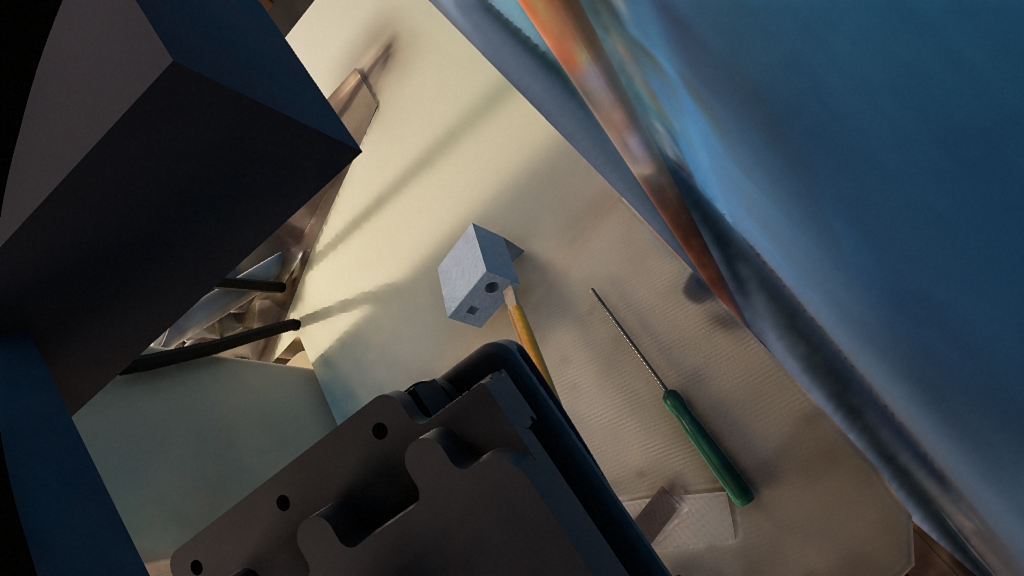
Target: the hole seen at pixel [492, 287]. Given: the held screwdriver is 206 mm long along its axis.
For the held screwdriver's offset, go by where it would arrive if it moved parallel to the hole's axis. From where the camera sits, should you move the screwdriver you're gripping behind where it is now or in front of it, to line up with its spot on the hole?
In front

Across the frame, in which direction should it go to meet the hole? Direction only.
left

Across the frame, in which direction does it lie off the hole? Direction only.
right

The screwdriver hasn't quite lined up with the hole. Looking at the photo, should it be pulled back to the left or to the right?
It should be pulled back to the left.

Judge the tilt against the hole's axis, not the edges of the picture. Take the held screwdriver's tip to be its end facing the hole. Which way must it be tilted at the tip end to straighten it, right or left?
right

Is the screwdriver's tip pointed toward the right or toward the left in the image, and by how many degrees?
Toward the left, 3.6°
